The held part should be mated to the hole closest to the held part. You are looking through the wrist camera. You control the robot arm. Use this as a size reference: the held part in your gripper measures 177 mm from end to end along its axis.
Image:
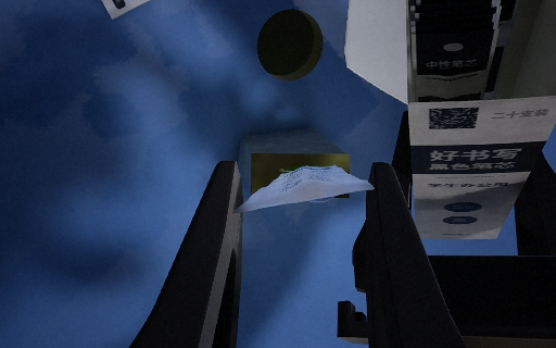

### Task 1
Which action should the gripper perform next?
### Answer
It's lined up and straight, so slide it straight in.
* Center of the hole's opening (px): (309, 168)
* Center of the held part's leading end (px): (308, 169)
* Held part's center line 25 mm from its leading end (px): (308, 171)

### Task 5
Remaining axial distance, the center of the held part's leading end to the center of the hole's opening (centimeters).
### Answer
Hard to tell when looking along the axis: about 1.50 to 4.60 cm. A side view would help.
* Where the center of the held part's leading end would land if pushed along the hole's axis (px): (308, 168)
